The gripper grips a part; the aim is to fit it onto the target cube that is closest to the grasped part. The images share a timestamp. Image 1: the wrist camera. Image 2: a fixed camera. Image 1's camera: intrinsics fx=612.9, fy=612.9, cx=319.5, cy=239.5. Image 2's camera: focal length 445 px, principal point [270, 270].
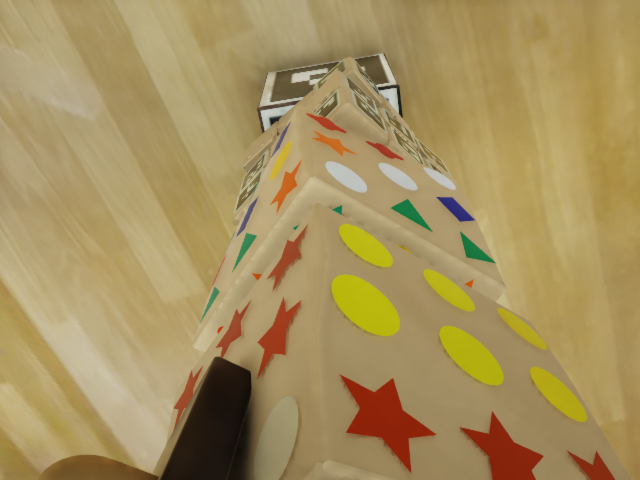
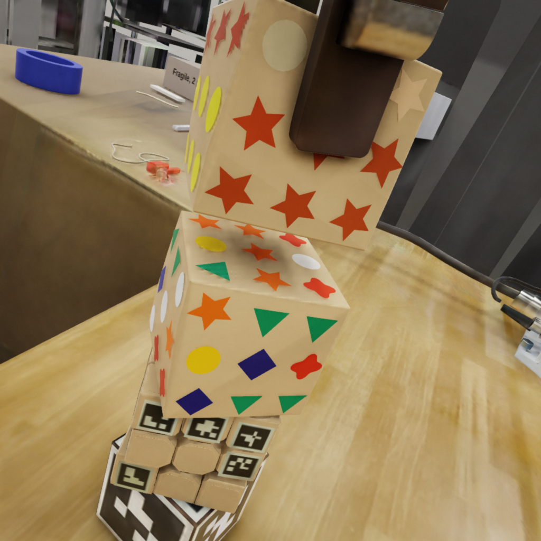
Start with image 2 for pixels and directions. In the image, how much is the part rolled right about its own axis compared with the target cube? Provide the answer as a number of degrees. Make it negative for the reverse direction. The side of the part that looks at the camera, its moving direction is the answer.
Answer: -1.1
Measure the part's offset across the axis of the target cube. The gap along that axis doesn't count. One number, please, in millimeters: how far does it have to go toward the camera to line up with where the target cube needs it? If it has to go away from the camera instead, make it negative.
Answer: -4.0 mm
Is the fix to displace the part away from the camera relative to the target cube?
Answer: Yes
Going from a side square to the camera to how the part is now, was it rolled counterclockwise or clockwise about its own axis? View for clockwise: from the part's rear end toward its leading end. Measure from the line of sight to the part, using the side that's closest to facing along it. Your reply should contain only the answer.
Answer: Counterclockwise
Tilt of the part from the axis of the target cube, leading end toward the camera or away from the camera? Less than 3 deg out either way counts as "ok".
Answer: Toward
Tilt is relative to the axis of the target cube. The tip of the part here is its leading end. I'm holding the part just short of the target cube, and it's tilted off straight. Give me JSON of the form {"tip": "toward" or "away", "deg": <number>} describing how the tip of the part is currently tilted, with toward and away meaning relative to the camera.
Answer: {"tip": "toward", "deg": 4.4}
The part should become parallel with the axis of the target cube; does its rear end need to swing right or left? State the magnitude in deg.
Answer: Right, 1.0 deg
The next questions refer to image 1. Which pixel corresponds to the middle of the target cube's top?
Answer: [345, 322]
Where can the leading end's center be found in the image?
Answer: [352, 355]
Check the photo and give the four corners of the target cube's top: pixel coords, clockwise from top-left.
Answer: [308, 175], [509, 292], [374, 436], [189, 350]
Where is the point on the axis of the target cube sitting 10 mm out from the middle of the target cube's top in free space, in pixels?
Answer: [347, 348]
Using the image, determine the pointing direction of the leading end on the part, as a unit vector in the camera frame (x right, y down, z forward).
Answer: [-0.07, -0.53, 0.85]
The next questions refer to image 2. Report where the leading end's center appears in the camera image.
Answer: [264, 206]
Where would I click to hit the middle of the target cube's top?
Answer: [260, 252]
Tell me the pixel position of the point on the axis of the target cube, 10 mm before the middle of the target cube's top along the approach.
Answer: [268, 228]
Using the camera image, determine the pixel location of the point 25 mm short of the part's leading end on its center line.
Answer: [287, 135]
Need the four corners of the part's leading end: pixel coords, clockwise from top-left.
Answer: [182, 167], [312, 201], [365, 254], [191, 214]
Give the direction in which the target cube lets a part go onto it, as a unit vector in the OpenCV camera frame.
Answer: [-0.31, 0.85, 0.43]
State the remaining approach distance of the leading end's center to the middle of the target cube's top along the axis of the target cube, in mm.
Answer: 18.9 mm
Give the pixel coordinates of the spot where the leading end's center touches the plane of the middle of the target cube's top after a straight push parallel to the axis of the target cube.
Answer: [249, 253]
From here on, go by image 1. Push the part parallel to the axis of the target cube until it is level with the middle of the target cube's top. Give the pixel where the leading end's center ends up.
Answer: [347, 303]
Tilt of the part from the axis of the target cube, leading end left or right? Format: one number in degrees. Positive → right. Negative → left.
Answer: -3.2
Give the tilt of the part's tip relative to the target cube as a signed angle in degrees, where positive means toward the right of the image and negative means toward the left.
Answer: -3.2°
